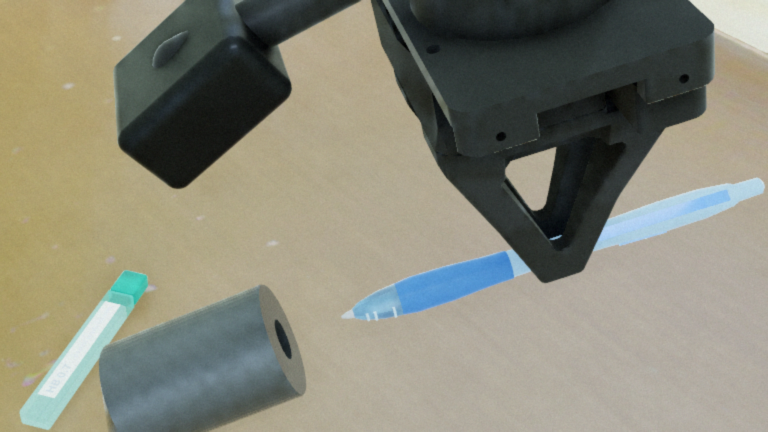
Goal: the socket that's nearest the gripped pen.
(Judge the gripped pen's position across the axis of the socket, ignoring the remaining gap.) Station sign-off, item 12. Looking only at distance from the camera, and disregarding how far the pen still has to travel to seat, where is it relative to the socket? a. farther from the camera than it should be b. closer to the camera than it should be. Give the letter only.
a

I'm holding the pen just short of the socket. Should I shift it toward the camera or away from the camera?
I should shift it toward the camera.

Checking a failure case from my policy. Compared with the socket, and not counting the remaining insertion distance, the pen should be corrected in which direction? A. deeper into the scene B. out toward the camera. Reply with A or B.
B

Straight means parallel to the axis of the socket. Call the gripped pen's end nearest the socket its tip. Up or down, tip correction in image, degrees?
Down 4°

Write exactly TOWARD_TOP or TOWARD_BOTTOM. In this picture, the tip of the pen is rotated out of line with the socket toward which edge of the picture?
TOWARD_TOP

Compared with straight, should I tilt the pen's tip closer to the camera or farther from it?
Farther from the camera.

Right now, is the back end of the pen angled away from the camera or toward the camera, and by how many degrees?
Away from the camera, 9 degrees
